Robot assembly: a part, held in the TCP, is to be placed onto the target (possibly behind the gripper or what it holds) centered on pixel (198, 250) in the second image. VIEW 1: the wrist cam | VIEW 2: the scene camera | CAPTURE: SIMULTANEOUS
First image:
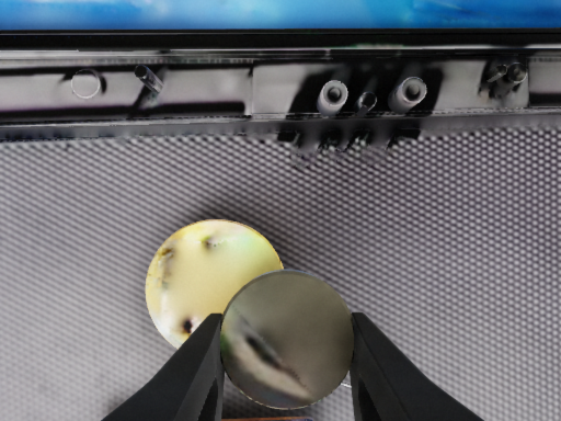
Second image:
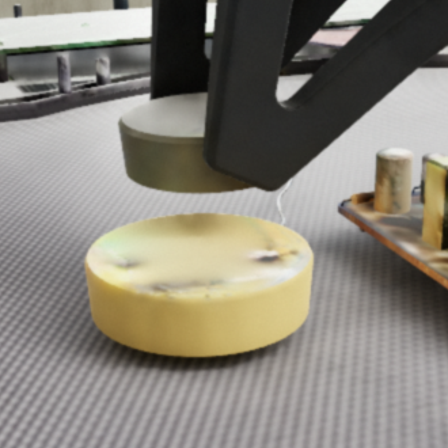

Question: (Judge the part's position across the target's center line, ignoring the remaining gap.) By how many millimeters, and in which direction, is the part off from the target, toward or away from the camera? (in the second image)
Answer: 21 mm away from the camera
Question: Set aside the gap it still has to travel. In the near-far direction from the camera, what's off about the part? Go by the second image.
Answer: It's too far from the camera.
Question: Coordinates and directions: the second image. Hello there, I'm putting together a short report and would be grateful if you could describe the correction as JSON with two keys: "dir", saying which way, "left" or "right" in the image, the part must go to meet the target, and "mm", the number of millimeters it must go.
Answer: {"dir": "left", "mm": 2}
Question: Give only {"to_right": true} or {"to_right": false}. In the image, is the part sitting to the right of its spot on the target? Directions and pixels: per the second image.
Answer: {"to_right": true}
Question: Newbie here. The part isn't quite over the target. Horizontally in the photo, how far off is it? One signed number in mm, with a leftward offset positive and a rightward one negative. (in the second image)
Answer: -2 mm
